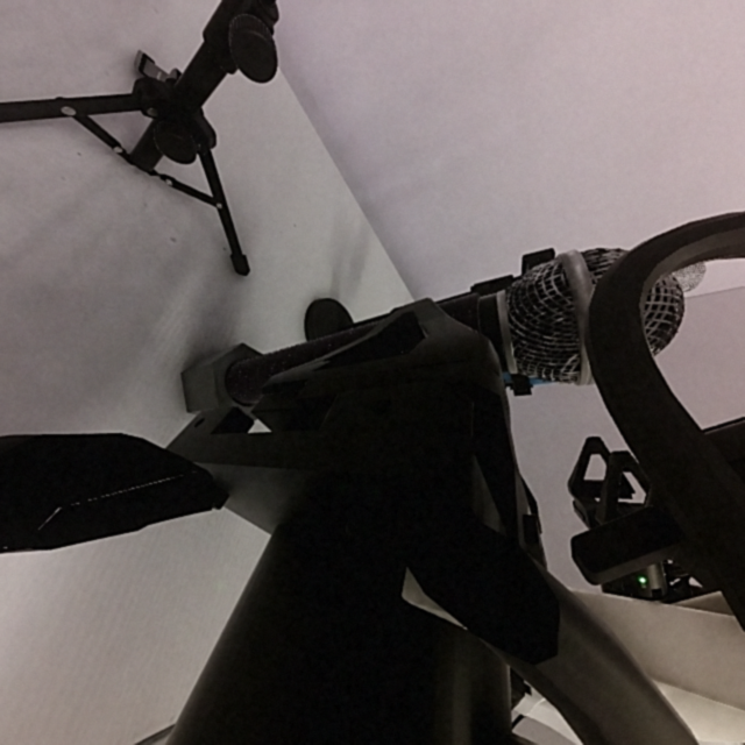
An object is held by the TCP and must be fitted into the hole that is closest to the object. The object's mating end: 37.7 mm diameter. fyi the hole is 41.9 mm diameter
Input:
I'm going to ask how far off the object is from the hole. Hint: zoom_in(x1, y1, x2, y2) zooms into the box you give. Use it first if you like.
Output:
zoom_in(180, 330, 300, 450)
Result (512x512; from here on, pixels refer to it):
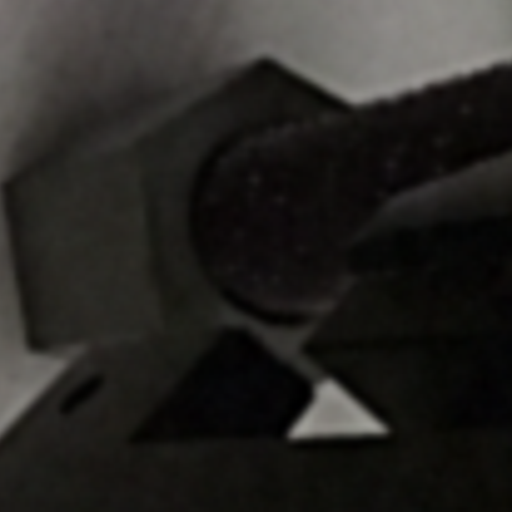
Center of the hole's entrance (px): x=296, y=220
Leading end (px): x=289, y=221
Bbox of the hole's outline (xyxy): [188, 116, 386, 326]
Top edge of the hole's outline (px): x=271, y=116
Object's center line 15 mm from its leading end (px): x=337, y=212
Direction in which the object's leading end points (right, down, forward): [-0.85, 0.13, 0.51]
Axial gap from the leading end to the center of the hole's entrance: 2.6 mm
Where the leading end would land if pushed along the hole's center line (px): x=280, y=223

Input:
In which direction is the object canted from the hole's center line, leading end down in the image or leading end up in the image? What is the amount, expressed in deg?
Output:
1° up

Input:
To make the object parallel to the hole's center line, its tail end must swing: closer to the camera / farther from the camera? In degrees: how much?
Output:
1° farther
